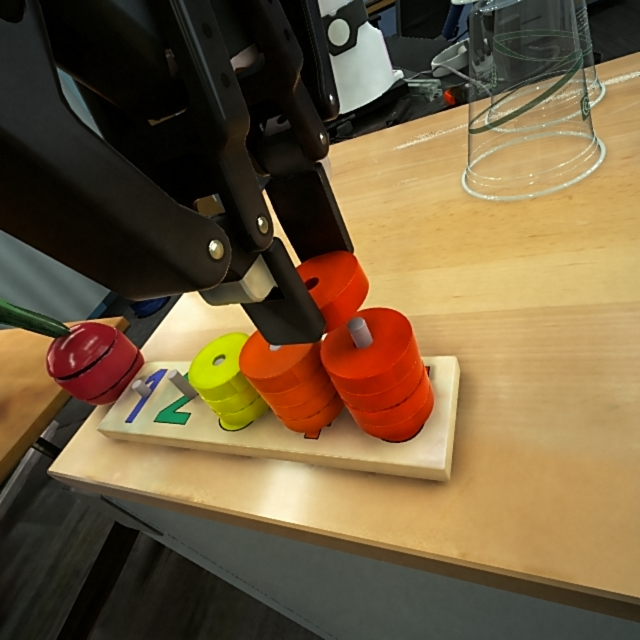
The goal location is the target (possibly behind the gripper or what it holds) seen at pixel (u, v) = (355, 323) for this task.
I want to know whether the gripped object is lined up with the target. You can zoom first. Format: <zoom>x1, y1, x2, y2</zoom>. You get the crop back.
<zoom>240, 220, 400, 380</zoom>
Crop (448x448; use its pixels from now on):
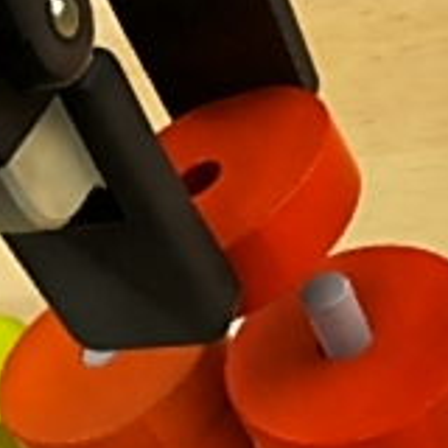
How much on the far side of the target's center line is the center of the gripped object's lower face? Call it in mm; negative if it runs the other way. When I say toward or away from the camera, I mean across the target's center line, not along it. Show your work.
Lower end at (234, 234), target at (322, 288)
Gap along the axis ≈ 9.2 mm
Pushed straight on, it lands at (259, 283)
Its miss has a component of 32.5 px to the far side
Scale that way ≈ 4.7 px/mm
Offset = 32.5 / 4.7 = 6.9 mm
=> +6.9
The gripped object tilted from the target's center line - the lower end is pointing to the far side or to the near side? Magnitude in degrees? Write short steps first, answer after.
If it were straight, the gripped object would be seen about 55° from end-on
It's seen about 60° from end-on
Its rear end leans 60 - 55 = 5° to the far side, so its lower end points to the near side
=> near side, 5°
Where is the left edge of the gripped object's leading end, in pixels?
(115, 305)
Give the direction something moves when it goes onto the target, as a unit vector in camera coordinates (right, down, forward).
[0.38, 0.70, 0.60]
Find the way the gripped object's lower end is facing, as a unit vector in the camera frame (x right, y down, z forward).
[0.48, 0.70, 0.53]
